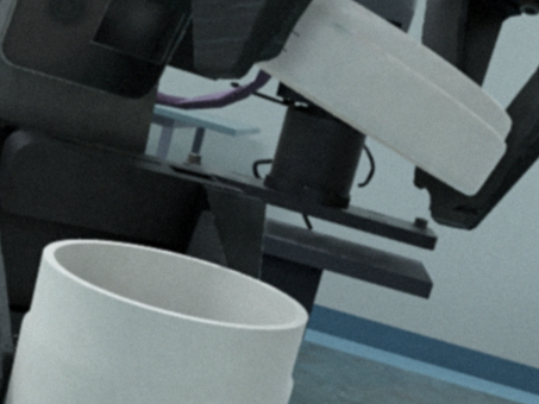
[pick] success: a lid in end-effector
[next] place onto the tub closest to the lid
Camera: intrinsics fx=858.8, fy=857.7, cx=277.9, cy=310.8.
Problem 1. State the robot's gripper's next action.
Tilt the lid's rear end 15.6 degrees left, pivoting on its leading end. Move the lid 21.1 mm left and 5.2 mm toward the camera. Then guide it straight on.

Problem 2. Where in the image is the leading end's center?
[335, 113]

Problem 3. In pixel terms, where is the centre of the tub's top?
[179, 280]

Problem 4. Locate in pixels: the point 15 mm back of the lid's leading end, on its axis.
[377, 44]

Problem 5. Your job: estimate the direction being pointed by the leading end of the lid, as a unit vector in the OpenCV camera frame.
[-0.52, 0.83, 0.21]

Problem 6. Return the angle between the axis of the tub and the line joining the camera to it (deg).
77.1 degrees

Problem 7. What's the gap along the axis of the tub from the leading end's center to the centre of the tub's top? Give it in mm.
39.4 mm

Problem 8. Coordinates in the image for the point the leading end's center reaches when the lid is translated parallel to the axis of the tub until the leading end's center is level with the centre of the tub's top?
[281, 302]
